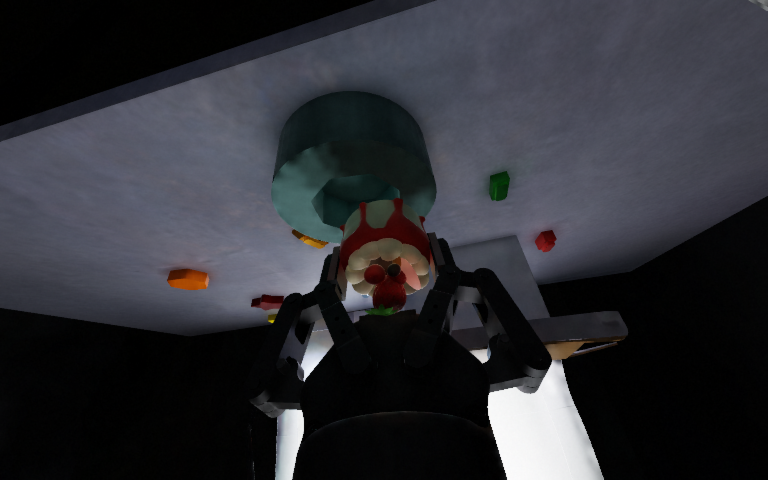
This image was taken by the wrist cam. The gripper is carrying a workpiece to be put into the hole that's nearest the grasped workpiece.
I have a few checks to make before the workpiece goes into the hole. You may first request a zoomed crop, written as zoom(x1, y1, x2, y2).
zoom(240, 130, 490, 380)
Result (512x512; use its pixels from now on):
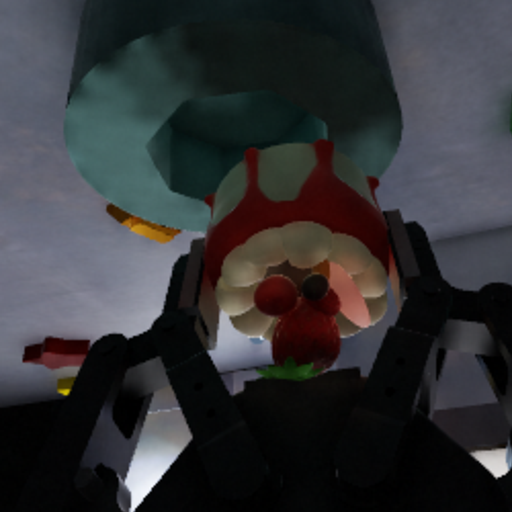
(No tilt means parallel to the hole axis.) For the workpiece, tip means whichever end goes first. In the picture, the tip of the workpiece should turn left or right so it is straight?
left
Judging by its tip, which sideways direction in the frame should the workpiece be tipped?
Left
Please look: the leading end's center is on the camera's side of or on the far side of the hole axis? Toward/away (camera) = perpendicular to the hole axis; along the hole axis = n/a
Far side
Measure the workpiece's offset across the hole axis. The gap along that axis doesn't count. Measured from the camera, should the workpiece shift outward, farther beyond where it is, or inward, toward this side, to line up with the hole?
Inward
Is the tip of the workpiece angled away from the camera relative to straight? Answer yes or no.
yes
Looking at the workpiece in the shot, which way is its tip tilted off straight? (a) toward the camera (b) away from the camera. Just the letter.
b
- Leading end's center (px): (293, 213)
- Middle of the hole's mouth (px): (240, 157)
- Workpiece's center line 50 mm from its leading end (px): (301, 315)
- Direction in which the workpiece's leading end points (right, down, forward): [-0.06, -0.67, 0.74]
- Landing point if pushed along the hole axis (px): (288, 172)
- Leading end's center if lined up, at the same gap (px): (242, 199)
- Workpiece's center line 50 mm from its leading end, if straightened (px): (306, 337)
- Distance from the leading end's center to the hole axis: 22.7 mm
